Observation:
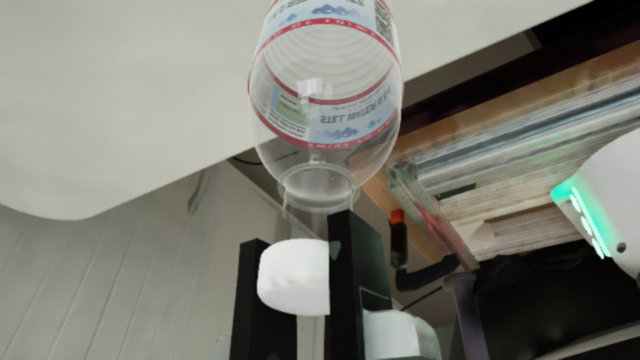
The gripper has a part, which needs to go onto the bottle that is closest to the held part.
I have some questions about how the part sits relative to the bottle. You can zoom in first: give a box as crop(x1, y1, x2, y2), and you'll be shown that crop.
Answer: crop(230, 140, 420, 330)
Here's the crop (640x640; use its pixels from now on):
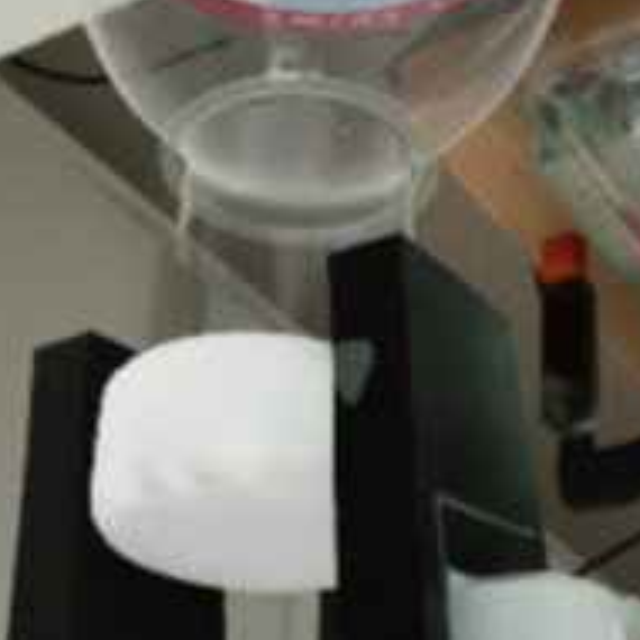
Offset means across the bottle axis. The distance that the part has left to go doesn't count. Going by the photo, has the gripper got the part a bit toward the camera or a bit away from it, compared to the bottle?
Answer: A bit away from the camera, 1.9 mm.
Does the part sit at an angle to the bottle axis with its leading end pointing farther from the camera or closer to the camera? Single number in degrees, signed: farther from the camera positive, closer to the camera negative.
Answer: 1
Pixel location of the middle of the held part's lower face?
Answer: (265, 411)
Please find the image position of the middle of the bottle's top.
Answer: (295, 256)
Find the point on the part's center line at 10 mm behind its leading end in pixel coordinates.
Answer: (256, 521)
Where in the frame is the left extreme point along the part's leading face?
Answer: (104, 401)
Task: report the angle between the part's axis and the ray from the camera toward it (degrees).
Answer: 64
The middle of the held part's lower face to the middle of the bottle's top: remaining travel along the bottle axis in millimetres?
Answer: 15.1 mm
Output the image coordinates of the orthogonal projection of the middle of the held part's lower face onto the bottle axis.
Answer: (288, 403)
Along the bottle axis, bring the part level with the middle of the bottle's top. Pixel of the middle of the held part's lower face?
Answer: (274, 265)
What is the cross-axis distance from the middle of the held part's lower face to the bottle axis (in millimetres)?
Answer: 2.7
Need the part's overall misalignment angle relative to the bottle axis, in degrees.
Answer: 1
